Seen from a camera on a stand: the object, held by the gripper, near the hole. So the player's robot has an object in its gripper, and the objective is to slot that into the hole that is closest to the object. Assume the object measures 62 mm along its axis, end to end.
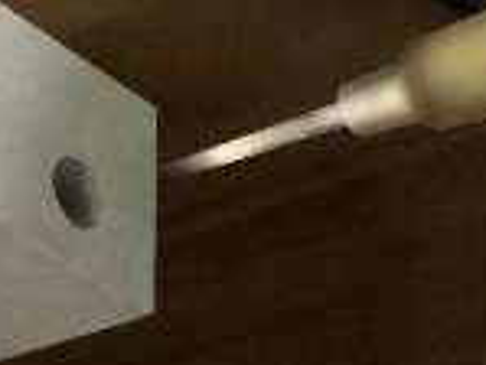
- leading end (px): (155, 176)
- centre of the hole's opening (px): (78, 193)
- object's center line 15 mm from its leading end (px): (332, 117)
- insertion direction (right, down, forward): [-0.67, 0.29, 0.68]
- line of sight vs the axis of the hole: 55.9°
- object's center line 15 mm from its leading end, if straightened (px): (328, 115)
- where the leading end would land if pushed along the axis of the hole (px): (145, 180)
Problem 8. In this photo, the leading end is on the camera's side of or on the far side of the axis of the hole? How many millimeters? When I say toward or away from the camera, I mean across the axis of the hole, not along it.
8.9 mm to the far side
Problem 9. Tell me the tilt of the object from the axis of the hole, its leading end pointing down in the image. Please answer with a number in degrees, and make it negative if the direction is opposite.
-0.8
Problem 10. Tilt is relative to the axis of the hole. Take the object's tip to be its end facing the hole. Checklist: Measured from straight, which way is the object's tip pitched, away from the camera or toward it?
The tip is pitched 1.8° toward the camera.
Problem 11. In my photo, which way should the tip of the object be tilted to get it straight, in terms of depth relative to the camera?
Away from the camera
